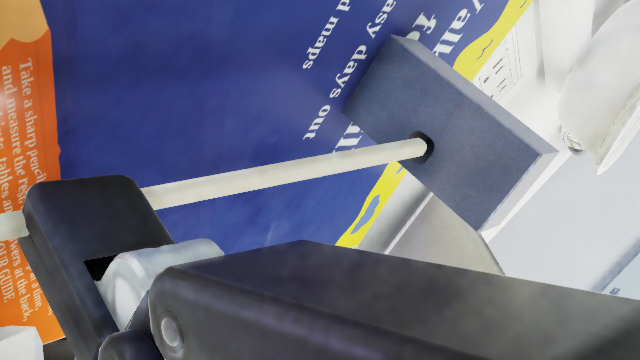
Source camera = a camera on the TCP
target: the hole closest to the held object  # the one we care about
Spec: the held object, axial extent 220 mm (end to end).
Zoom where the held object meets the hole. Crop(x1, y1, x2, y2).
crop(380, 100, 490, 210)
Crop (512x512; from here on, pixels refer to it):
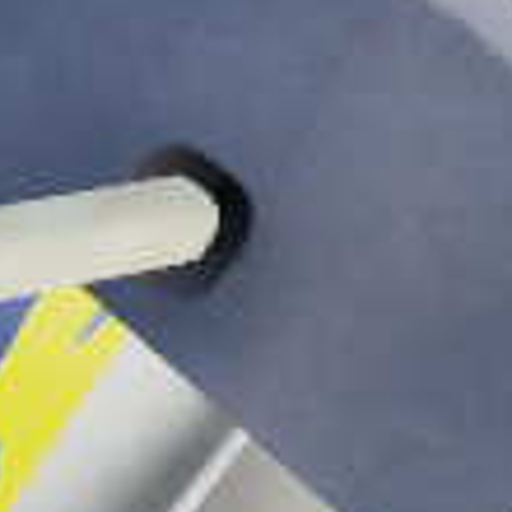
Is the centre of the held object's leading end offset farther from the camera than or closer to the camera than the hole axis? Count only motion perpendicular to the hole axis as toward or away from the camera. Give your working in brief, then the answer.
Leading end at (185, 217), hole at (179, 221)
Gap along the axis ≈ 7.9 mm
Pushed straight in, it lands at (232, 213)
Its miss has a component of 53.2 px closer to the camera
Scale that way ≈ 12.95 px/mm
Offset = 53.2 / 12.95 = 4.1 mm
Answer: closer
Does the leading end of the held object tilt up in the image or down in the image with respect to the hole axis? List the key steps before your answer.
Leading end at (185, 217)
10 mm back along its center line: (100, 234)
If it were straight, that would be at (121, 223)
The difference has a component of 9.1 px down in the image
At about 15.09 px/mm, that's 9.1 / 15.09 = 0.6 mm
Its rear end leans asin(0.6 / 10) = 3° that way, so its leading end points up in the image
Answer: up
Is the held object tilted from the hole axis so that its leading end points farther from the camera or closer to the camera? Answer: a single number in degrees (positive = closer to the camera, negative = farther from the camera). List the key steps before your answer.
If it were straight, the held object would be seen about 25° from end-on
It's seen about 35° from end-on
Its rear end leans 35 - 25 = 10° farther from the camera, so its leading end points closer to the camera
Answer: 10
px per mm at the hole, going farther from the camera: 12.8
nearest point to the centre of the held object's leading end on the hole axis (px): (131, 225)
